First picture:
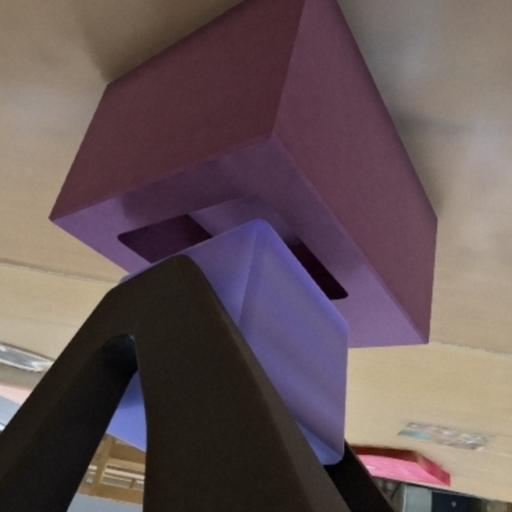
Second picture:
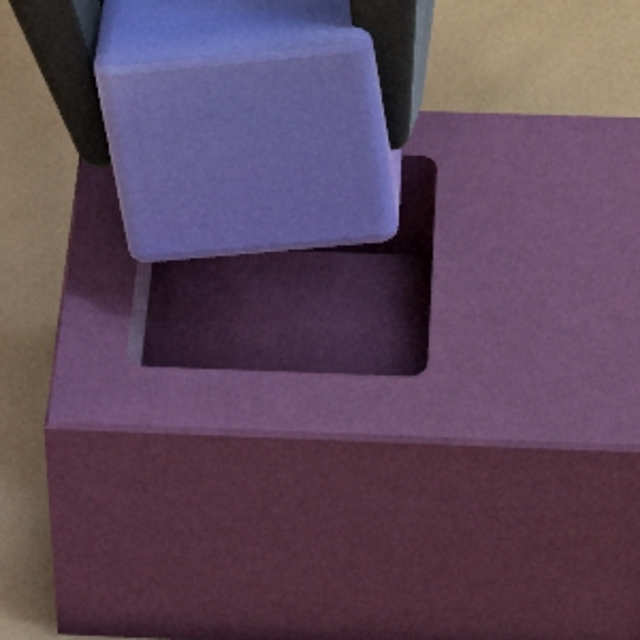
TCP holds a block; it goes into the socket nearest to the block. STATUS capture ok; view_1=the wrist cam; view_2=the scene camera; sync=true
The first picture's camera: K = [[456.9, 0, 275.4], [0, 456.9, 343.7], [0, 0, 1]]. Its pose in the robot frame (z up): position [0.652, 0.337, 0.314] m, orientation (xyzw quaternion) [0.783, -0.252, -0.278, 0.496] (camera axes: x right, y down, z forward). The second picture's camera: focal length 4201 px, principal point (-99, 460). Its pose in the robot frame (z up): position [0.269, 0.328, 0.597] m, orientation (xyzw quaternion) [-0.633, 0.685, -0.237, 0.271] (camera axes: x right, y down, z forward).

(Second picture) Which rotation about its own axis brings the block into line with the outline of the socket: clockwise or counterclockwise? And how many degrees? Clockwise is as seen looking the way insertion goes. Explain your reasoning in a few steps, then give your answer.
Across its leading end, its midline runs from (141, 188) to (402, 165)
Matched to the socket, that would run from (141, 187) to (402, 166)
So it's rolled about 1° counterclockwise
Final answer: 1 degree clockwise

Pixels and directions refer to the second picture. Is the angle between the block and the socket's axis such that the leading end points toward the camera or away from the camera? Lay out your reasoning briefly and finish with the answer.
Leading end at (271, 177)
20 mm back along its center line: (245, 20)
If it were straight, that would be at (270, 39)
The difference has a component of 22.7 px away from the camera
At about 6.46 px/mm, that's 22.7 / 6.46 = 3.5 mm
Its back end leans asin(3.5 / 20) = 10° that way, so its leading end points toward the camera
Final answer: Toward

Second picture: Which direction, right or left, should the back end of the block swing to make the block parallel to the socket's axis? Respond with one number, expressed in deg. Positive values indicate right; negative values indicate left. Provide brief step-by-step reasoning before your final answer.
Leading end at (271, 177)
20 mm back along its center line: (245, 20)
If it were straight, that would be at (270, 39)
The difference has a component of 24.8 px left
At about 9.6 px/mm, that's 24.8 / 9.6 = 2.6 mm
Its back end leans asin(2.6 / 20) = 7° that way, so its leading end points right
Final answer: 7

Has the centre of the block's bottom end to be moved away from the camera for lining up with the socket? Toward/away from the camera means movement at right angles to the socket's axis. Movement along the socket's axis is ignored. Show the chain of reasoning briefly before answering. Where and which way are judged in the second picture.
The second picture: leading end at (271, 177), socket at (284, 258)
The first picture: leading end at (238, 299), socket at (235, 267)
Let g be the gap along the axis, d the offset away from the second picture's camera, and s the offset to the right in the second picture
s ≈ -1.4 mm
In the second picture it looks 8.8 mm out along the axis: 0.7 g + 0.71 d = 8.8
In the first picture it looks 5.1 mm out along the axis: 0.88 g - 0.36 d + 0.32 s = 5.1
Solving: g = 8.1 mm, d = 4.4 mm
Final answer: No
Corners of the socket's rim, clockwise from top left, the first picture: (112, 236), (258, 191), (351, 297), (221, 313)
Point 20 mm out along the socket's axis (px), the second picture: (284, 124)
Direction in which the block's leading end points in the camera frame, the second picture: [0.19, 0.78, 0.59]
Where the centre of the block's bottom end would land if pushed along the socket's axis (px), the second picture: (271, 230)
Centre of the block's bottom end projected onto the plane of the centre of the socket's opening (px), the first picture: (247, 259)

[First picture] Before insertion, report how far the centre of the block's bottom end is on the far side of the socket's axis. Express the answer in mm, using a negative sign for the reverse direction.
-4.2

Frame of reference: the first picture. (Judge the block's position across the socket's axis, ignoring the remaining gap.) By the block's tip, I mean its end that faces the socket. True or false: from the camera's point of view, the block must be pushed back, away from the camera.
True
